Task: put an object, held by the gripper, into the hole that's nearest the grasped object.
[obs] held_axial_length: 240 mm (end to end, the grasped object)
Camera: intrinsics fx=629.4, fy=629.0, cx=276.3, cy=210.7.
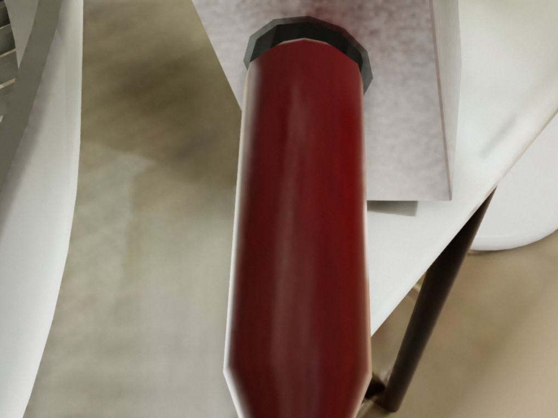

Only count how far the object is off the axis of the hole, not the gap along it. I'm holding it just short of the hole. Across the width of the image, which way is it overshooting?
To the left.
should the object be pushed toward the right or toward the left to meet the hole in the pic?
toward the right
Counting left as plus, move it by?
-0.8 mm
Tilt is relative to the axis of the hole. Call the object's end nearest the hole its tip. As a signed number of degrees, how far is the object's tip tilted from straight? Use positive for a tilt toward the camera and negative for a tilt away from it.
+5.8°
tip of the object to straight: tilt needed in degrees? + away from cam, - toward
+5.8°
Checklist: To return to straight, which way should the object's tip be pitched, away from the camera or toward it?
The tip should be pitched 5.8° away from the camera.
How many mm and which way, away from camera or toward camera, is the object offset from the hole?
2.5 mm toward the camera.
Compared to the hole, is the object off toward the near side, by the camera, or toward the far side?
Toward the near side, 2.5 mm.
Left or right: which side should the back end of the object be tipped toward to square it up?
Left
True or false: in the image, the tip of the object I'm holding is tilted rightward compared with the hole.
False
